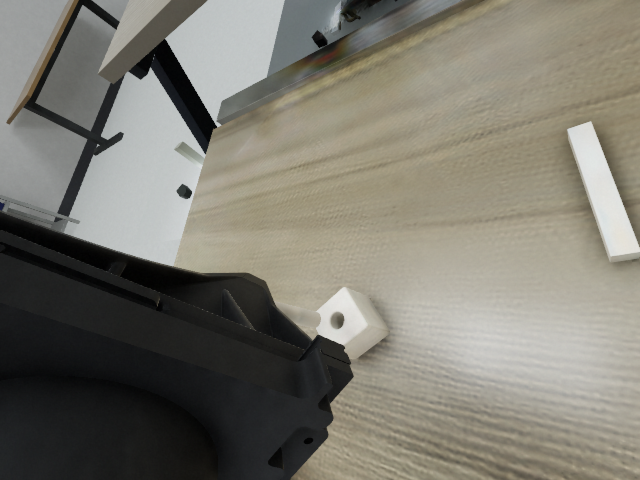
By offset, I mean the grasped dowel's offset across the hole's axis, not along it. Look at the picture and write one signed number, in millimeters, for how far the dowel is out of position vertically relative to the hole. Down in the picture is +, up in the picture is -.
+2.9 mm
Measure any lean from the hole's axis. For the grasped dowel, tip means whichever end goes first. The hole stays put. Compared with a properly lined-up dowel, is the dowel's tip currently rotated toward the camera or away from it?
The tip is rotated 7.7° toward the camera.
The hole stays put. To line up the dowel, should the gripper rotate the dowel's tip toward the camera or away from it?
Rotate the tip 7.7° away from the camera.
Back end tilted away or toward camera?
away
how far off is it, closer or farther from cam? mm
farther, 2.6 mm
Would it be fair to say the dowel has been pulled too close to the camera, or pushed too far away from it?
pushed
